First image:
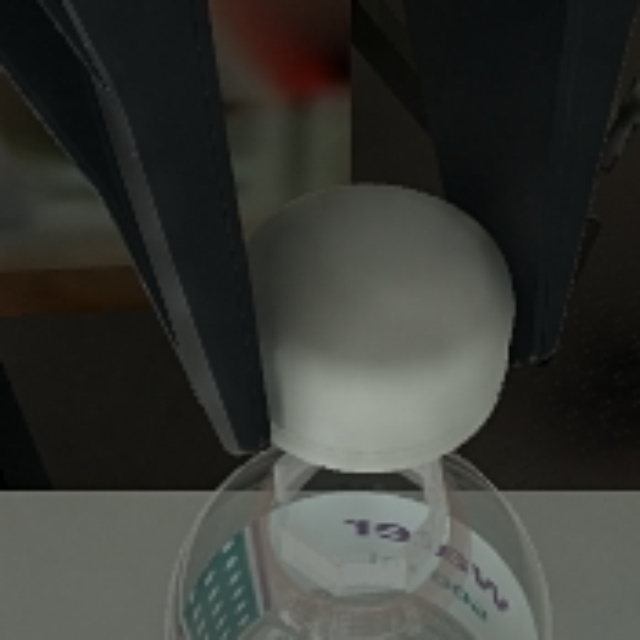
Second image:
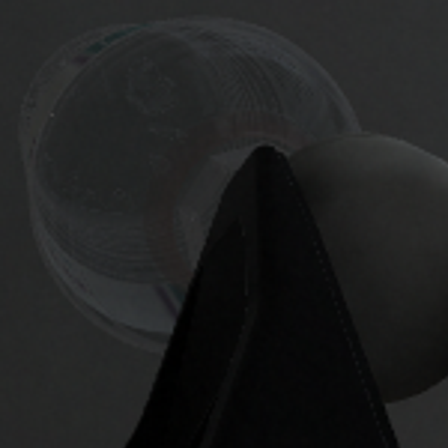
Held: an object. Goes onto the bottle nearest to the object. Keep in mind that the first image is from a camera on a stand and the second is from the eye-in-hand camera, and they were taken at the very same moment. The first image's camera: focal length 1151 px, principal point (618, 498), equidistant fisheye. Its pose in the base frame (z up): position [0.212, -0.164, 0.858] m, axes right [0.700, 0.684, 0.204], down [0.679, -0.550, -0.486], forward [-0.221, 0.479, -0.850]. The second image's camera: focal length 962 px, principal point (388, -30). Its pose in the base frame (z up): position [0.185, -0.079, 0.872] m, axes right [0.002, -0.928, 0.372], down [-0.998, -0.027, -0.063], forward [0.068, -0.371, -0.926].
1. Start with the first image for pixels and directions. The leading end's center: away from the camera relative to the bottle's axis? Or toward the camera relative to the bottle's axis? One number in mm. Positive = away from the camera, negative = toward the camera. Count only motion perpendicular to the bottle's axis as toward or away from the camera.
-3.4
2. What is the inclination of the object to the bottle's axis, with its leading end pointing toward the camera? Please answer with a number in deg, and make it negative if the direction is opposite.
2
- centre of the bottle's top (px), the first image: (359, 486)
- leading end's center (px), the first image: (366, 355)
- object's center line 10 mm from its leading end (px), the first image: (371, 291)
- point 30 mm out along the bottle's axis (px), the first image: (363, 347)
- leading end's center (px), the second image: (354, 252)
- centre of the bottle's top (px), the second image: (267, 226)
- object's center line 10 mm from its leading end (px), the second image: (382, 273)
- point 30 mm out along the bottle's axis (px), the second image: (330, 272)
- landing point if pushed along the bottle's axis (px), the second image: (279, 206)
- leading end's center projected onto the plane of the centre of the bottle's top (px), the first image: (361, 509)
